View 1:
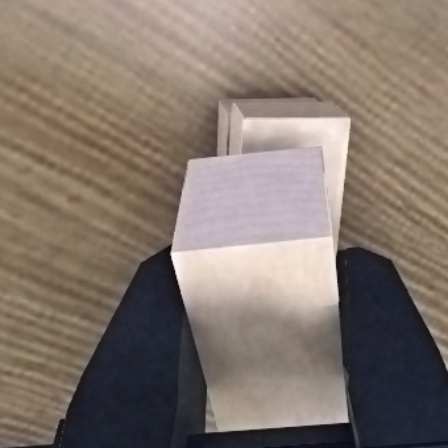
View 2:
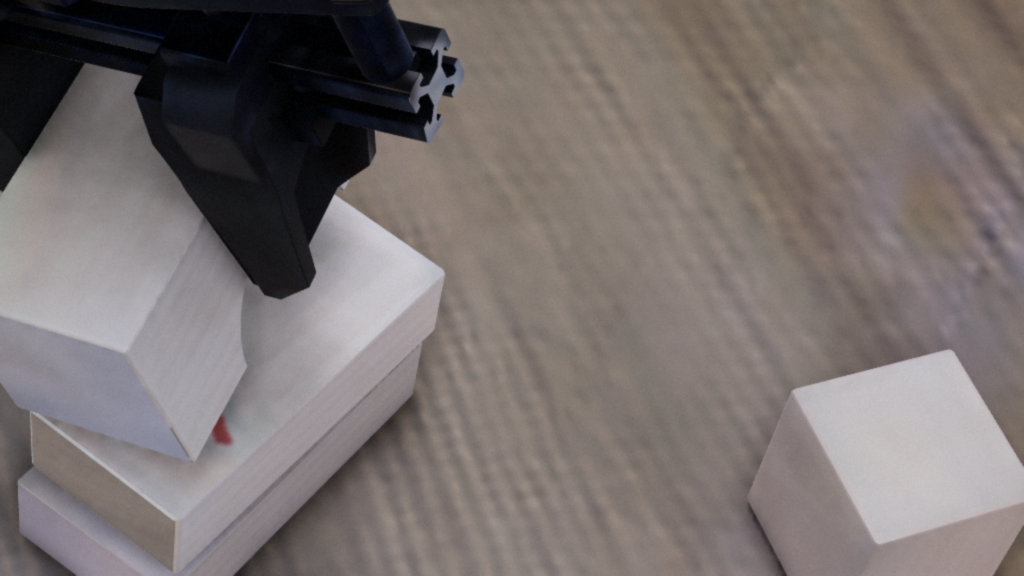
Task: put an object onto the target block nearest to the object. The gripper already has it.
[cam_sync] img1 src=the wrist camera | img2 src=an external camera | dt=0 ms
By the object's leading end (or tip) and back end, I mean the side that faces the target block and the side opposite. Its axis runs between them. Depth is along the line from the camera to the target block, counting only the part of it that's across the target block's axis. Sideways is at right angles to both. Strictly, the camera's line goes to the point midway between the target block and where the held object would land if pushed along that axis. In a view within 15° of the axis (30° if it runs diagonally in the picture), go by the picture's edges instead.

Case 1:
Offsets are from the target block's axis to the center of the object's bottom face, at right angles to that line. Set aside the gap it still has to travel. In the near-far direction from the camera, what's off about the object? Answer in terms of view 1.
It's too near the camera.
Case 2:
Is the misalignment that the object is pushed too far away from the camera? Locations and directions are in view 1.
No
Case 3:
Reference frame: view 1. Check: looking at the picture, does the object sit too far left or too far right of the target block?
Too far left
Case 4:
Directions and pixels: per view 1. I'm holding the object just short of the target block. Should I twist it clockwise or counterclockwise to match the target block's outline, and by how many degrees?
Clockwise, 13 degrees.
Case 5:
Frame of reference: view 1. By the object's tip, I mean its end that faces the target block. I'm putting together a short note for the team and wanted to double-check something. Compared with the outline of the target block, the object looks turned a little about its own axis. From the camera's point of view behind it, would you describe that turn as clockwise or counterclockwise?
Counterclockwise
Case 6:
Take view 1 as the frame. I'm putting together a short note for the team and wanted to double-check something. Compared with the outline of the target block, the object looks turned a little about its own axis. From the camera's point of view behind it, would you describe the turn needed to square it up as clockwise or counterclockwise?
Clockwise
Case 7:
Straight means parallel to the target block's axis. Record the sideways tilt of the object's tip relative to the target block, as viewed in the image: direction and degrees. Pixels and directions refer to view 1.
Right, 19°
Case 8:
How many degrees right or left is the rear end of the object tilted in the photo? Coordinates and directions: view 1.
19° left.
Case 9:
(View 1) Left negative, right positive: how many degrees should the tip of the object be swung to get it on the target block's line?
-19°
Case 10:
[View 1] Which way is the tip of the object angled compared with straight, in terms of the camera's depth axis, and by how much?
Toward the camera, 8°
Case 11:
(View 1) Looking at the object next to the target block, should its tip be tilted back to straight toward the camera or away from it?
Its tip should be tilted back away from the camera.
